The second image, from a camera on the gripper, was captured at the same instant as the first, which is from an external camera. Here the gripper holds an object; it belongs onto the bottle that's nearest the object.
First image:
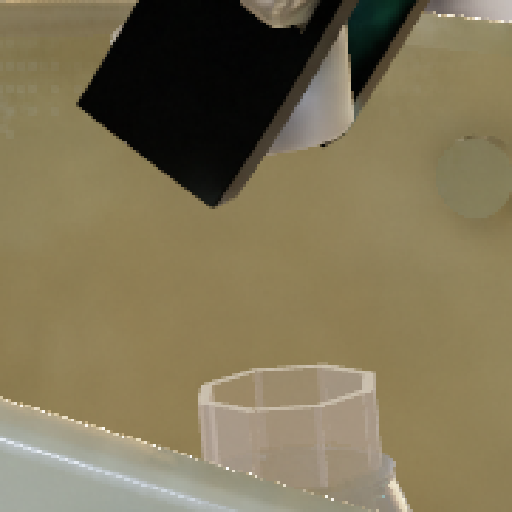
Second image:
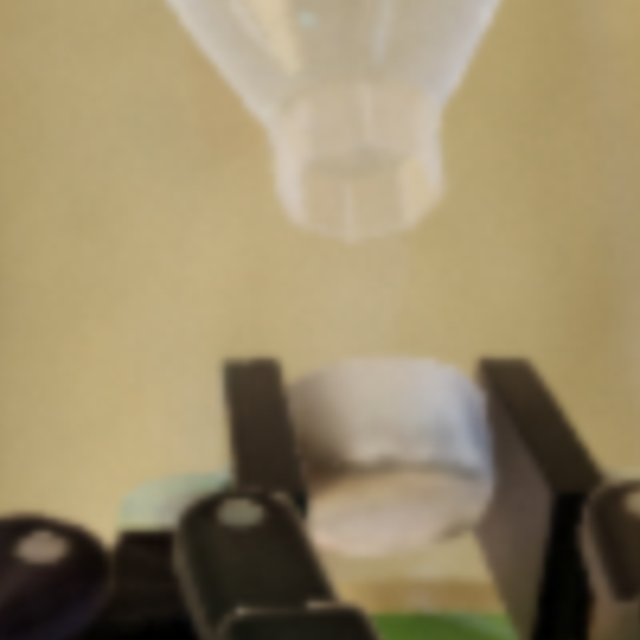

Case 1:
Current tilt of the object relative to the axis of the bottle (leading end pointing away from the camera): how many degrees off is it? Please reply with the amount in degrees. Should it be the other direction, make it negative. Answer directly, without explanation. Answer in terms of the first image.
1
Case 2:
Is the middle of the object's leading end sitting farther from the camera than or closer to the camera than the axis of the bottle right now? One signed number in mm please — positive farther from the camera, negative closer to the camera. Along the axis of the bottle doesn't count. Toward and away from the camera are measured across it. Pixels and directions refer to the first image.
1.3
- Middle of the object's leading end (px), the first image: [237, 135]
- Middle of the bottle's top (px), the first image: [286, 387]
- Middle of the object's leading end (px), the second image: [375, 411]
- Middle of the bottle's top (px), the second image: [360, 191]
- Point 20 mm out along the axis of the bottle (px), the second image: [370, 317]
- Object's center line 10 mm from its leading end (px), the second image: [381, 482]
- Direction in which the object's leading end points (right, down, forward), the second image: [0.00, -0.84, 0.54]
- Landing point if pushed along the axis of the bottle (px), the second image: [359, 208]
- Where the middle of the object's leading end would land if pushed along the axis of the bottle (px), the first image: [258, 387]
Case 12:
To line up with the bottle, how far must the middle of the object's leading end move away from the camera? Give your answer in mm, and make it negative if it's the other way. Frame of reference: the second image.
-3.7
